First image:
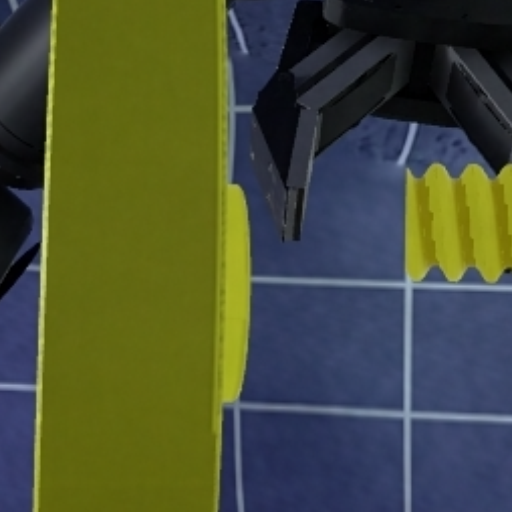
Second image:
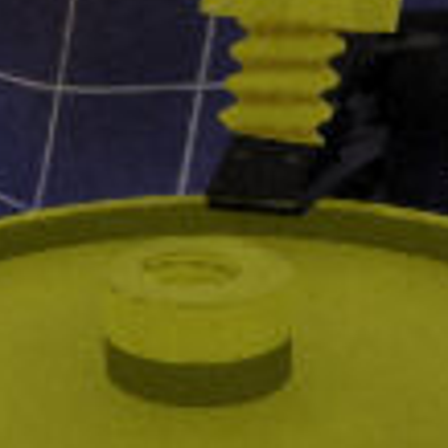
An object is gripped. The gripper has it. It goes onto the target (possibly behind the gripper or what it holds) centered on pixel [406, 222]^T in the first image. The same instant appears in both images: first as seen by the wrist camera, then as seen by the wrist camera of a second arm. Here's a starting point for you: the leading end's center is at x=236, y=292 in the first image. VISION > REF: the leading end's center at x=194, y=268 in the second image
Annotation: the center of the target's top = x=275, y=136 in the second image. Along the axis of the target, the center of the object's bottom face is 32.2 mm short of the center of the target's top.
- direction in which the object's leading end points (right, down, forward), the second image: [-0.10, -0.95, -0.31]
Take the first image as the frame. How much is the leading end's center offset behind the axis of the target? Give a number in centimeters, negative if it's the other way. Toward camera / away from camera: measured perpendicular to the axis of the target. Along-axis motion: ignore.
0.2
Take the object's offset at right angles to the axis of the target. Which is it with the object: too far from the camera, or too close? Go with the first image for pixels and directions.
Too far from the camera, 2 mm.
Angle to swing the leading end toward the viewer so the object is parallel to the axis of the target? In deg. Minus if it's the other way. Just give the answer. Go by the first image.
15
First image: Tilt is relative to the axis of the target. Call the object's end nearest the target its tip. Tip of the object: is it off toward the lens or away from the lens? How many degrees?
Away from the lens, 15°
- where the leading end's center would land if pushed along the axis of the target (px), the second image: x=219, y=125
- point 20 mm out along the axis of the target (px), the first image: x=300, y=220
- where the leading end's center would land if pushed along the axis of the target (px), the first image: x=405, y=296
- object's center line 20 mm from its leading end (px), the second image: x=196, y=350
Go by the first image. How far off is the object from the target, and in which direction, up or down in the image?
14 mm down
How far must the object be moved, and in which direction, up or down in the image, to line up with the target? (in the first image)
14 mm up
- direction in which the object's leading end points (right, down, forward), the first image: [0.99, 0.03, 0.12]
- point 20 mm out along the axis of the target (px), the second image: x=258, y=229
